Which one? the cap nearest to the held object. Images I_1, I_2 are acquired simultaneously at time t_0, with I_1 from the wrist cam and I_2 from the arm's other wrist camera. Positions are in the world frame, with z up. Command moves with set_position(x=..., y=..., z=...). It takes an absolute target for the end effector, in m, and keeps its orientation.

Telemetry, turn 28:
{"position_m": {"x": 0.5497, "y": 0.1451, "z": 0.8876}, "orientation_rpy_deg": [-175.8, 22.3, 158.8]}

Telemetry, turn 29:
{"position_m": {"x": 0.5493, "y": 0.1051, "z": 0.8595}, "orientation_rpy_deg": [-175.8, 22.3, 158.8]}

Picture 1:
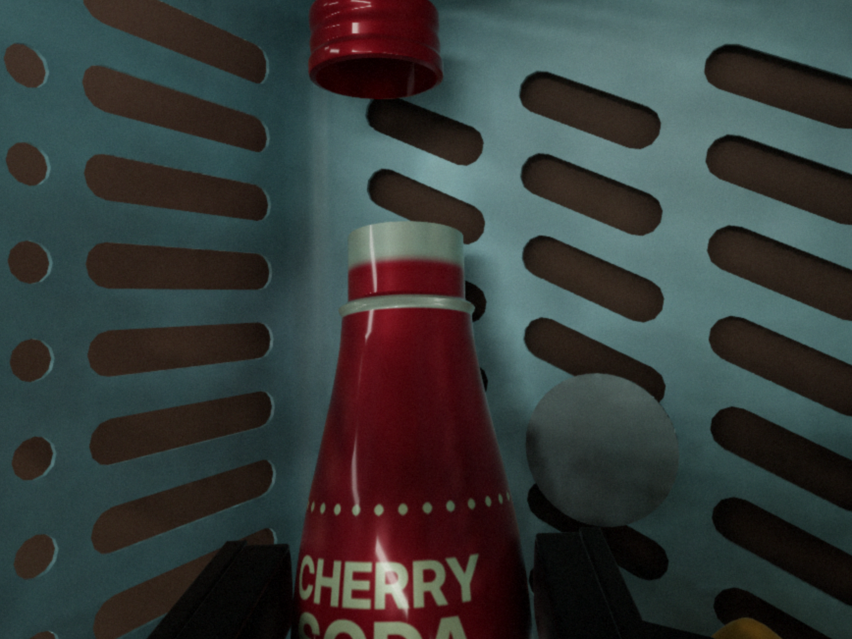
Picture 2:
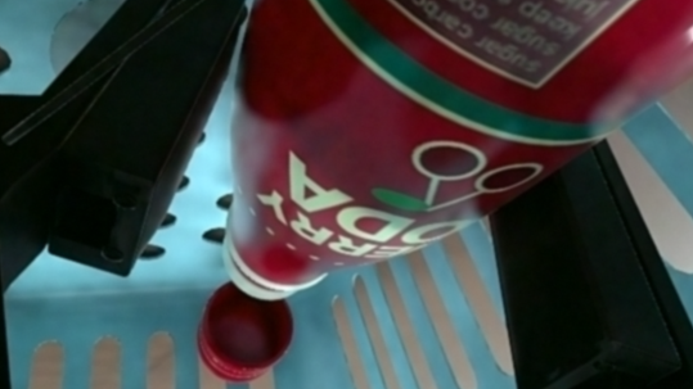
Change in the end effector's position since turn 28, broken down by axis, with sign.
{"x": -0.0004, "y": -0.0400, "z": -0.0281}
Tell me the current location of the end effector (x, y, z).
{"x": 0.5493, "y": 0.1051, "z": 0.8595}
